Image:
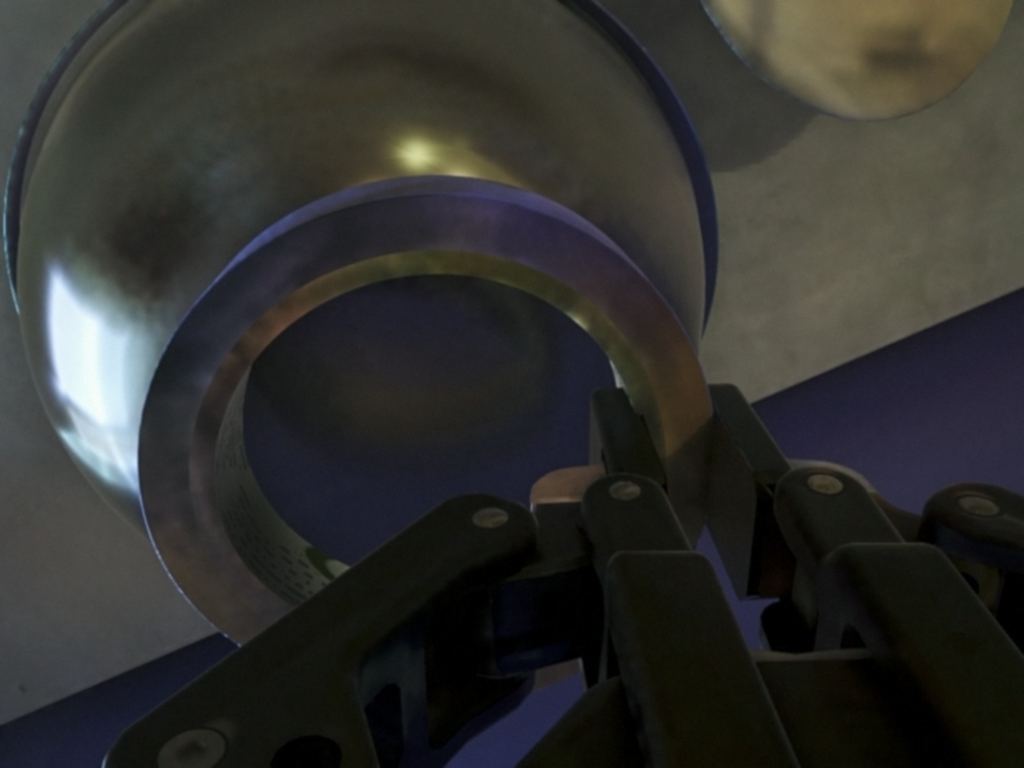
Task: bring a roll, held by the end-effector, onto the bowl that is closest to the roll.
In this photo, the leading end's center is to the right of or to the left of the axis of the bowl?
right

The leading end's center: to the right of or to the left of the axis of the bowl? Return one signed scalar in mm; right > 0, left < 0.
+12.2

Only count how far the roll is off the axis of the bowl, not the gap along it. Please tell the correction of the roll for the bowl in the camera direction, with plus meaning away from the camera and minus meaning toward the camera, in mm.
+23.3 mm

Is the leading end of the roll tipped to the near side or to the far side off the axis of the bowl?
far side

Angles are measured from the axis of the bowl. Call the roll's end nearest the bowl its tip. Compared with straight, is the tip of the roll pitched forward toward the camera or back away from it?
The tip is pitched back away from the camera.

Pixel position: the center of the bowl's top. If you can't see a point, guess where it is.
(372, 462)

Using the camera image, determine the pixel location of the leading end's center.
(433, 427)

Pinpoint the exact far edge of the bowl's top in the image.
(377, 604)

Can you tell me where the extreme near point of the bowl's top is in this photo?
(367, 282)

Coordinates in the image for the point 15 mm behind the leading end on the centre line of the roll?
(429, 461)

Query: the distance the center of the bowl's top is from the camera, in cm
20.8 cm

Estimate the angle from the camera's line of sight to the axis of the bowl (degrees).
39

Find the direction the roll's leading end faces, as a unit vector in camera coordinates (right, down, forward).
[-0.03, -0.36, 0.93]

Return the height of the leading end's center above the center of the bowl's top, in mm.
18.8

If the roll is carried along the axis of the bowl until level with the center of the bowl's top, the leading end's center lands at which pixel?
(429, 373)

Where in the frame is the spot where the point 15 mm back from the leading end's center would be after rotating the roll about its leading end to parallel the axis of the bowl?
(436, 477)
